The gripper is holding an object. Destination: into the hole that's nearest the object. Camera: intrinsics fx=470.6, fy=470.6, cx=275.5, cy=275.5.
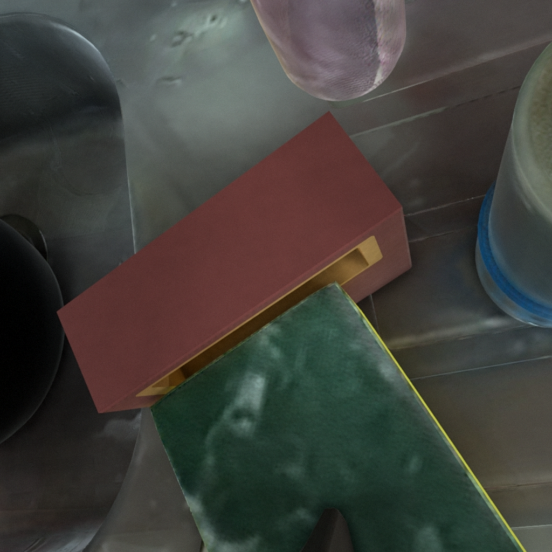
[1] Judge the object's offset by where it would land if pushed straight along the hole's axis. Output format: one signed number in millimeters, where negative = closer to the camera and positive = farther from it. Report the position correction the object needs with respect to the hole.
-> -11.3
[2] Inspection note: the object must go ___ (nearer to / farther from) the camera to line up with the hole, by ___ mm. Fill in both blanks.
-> Nearer to, 11.3 mm
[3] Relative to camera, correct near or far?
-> Near
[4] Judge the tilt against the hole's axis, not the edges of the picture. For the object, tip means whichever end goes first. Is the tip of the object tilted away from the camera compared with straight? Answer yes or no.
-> yes
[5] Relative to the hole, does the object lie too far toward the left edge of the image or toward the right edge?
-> It lies too far toward the left edge.
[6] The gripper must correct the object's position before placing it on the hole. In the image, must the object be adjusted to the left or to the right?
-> To the right
